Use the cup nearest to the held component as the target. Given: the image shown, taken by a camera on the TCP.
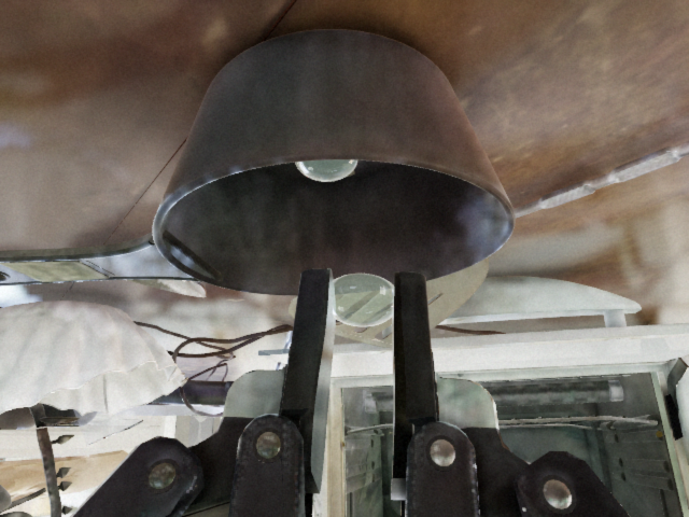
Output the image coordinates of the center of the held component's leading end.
(362, 288)

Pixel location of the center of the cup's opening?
(335, 247)

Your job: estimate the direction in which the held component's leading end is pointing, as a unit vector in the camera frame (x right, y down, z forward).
[0.06, -0.83, 0.55]

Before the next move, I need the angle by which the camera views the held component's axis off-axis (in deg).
60 deg

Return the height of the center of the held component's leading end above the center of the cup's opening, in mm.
10 mm

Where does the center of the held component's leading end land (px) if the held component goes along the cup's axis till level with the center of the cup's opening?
(360, 251)

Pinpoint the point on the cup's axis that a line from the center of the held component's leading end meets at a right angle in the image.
(336, 285)

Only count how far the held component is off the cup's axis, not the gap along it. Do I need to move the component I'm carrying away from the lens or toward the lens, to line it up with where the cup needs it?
I need to move it toward the lens.

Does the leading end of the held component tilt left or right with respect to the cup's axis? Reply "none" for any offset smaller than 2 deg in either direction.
right

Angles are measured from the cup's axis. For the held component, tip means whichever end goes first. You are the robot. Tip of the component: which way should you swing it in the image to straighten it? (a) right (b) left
b

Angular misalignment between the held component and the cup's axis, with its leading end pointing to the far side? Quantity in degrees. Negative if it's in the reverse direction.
13
